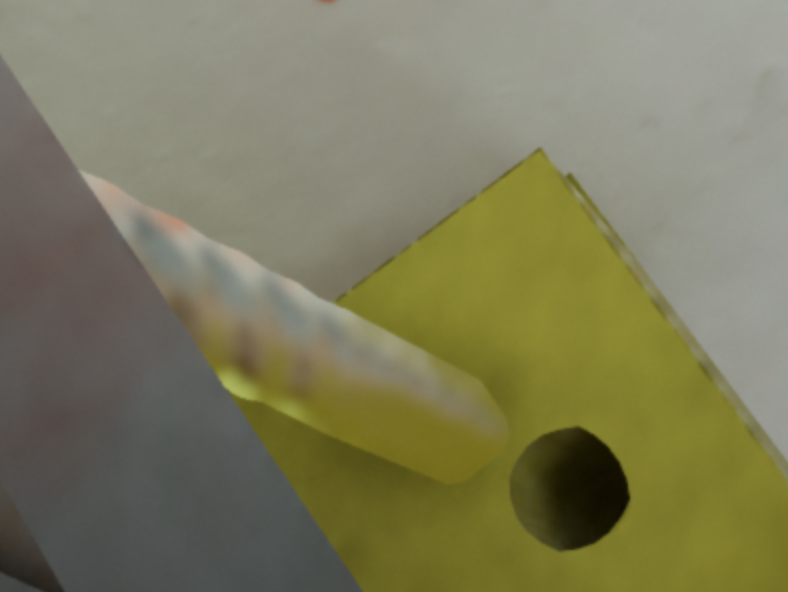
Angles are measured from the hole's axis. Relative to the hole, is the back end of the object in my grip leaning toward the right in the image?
No
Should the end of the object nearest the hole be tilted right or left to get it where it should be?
left
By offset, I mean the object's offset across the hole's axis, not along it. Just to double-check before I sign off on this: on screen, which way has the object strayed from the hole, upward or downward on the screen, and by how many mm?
Upward, 1.0 mm
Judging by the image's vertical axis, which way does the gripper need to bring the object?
Down
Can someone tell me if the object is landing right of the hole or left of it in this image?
It's landing left of it.
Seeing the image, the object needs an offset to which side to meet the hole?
The right
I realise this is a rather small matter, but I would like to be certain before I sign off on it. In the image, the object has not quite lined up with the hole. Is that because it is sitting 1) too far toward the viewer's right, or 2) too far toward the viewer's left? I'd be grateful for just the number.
2
